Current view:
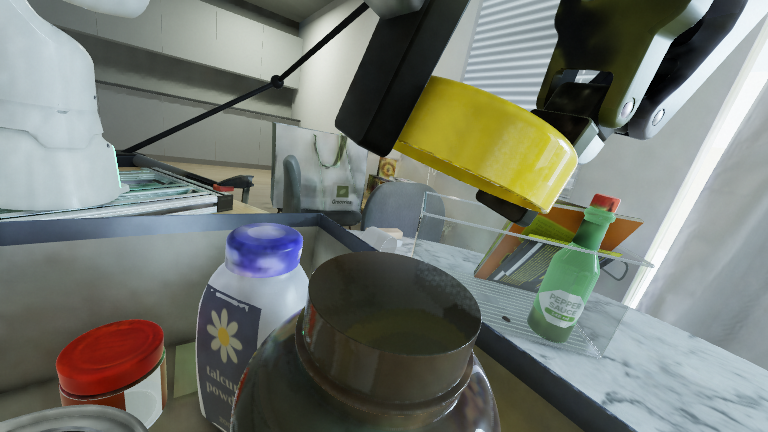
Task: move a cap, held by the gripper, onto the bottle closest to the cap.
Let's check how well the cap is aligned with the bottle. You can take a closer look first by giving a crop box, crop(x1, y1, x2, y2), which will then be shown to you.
crop(210, 0, 630, 420)
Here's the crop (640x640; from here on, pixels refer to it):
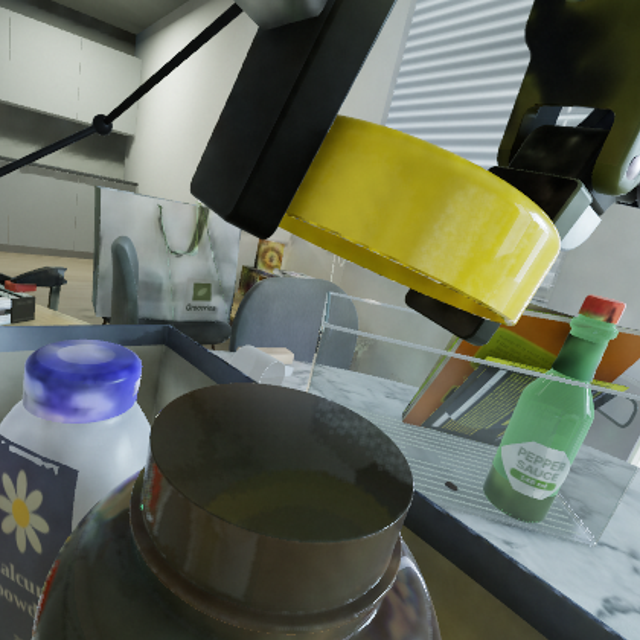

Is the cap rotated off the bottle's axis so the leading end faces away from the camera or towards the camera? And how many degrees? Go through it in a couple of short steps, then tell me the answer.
If it were straight, the cap would be seen about 85° from end-on
It's seen about 93° from end-on
Its tail end leans 93 - 85 = 8° away from the camera, so its leading end points towards the camera
So: 8° towards

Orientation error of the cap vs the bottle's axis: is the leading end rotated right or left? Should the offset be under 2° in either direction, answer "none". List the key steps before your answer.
Leading end at (364, 261)
10 mm back along its center line: (388, 212)
If it were straight, that would be at (378, 208)
The difference has a component of 11.4 px right
At about 5.44 px/mm, that's 11.4 / 5.44 = 2.1 mm
Its tail end leans asin(2.1 / 10) = 12° that way, so its leading end points left
So: left

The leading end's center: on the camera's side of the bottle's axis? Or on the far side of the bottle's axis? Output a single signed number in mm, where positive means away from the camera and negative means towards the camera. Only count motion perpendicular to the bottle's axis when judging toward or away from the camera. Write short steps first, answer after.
Leading end at (364, 261), bottle at (284, 438)
Gap along the axis ≈ 34.7 mm
Pushed straight on, it lands at (322, 419)
Its miss has a component of 28.9 px away from the camera
Scale that way ≈ 2.36 px/mm
Offset = 28.9 / 2.36 = 12.2 mm
So: 12.2
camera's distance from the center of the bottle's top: 8.2 cm
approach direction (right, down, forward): [-0.19, 0.94, 0.28]
